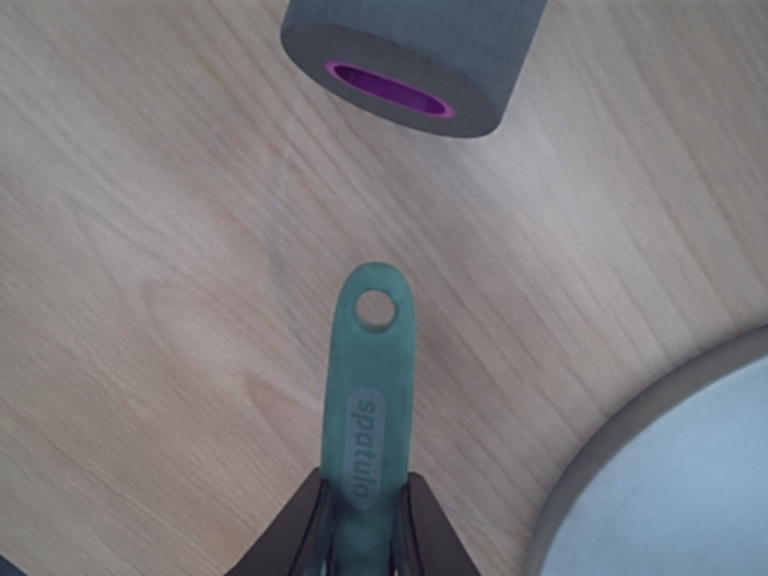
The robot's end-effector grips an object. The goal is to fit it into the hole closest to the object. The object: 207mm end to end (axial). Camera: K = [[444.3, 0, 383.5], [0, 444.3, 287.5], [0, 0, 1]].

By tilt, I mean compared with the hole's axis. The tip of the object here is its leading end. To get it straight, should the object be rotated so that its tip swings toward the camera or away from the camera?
Away from the camera
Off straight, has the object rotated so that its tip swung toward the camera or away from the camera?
Toward the camera
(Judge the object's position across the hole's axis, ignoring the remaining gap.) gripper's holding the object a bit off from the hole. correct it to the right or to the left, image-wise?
to the left
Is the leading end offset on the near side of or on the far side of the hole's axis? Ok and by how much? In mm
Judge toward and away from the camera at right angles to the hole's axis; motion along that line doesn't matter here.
Far side, 7.4 mm
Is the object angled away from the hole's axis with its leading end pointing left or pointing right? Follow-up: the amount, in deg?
Left, 17°
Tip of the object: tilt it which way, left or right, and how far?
17° to the right
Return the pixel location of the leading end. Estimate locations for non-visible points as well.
(378, 262)
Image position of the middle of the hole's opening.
(389, 90)
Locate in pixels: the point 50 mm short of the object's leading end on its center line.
(362, 509)
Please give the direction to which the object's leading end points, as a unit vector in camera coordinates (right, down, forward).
[0.07, -0.98, -0.21]
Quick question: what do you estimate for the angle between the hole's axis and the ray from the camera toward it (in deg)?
73°
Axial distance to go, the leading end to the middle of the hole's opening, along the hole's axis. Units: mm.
25.5 mm
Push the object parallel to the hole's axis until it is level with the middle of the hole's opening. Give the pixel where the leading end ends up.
(430, 122)
